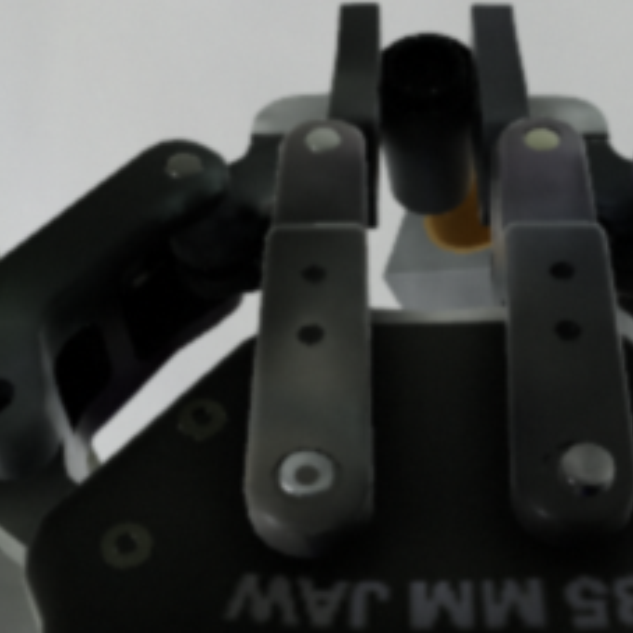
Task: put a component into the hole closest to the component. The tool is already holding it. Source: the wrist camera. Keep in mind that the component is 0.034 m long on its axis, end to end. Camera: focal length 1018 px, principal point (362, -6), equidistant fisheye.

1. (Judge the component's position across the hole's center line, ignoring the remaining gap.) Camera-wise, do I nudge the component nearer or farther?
farther
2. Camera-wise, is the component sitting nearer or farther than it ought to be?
nearer
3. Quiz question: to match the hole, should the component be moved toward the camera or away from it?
Away from it
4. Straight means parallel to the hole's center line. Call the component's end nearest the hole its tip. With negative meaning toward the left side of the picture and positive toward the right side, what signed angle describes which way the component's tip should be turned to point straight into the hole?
+14.9°
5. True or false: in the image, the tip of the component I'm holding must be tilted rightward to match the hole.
True
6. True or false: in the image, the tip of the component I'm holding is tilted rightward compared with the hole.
False
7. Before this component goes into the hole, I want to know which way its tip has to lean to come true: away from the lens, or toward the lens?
Toward the lens
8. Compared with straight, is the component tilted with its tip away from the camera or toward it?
It's tilted with its tip away from the camera.
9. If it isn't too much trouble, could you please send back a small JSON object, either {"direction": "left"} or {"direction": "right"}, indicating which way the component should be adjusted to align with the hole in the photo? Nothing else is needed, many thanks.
{"direction": "right"}
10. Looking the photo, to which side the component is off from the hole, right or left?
Left
